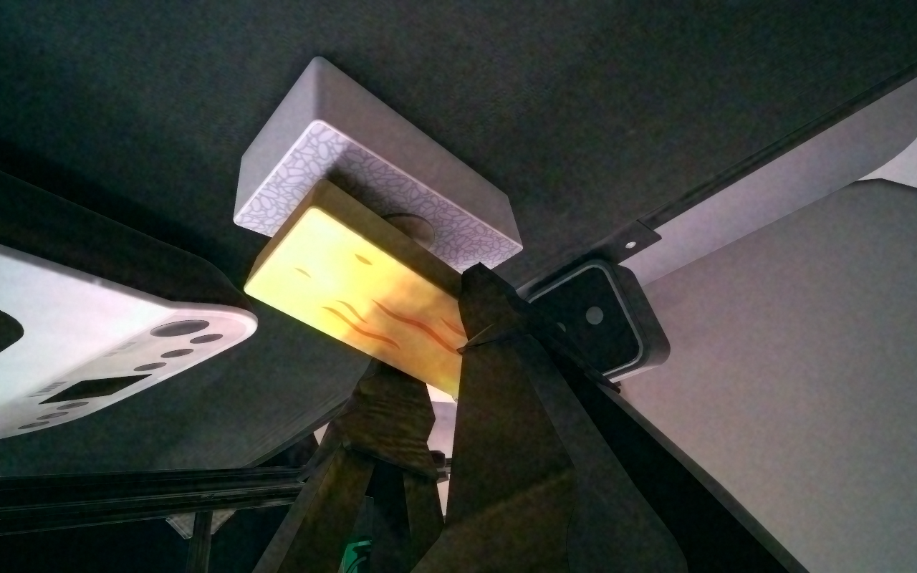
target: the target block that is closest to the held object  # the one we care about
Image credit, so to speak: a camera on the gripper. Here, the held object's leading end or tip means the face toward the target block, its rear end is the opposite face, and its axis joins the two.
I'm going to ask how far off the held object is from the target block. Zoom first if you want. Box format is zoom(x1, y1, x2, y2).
zoom(220, 10, 670, 460)
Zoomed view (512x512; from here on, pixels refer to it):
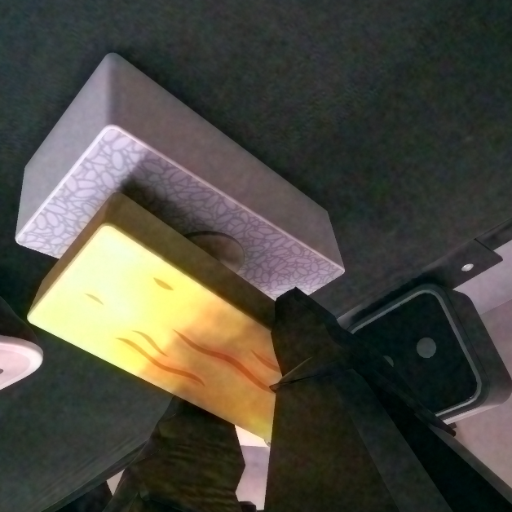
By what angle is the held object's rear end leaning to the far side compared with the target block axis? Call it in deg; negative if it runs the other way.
-18
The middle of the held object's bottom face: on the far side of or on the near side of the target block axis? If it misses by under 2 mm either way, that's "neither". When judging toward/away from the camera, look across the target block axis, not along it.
neither
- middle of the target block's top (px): (204,262)
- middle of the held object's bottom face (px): (241,339)
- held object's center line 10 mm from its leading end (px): (242,376)
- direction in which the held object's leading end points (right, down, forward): [-0.07, -0.66, 0.75]
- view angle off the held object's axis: 44 degrees
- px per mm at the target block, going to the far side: 2.7
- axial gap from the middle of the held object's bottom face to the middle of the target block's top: 21.2 mm
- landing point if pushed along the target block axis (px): (229,259)
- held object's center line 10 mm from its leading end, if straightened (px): (248,384)
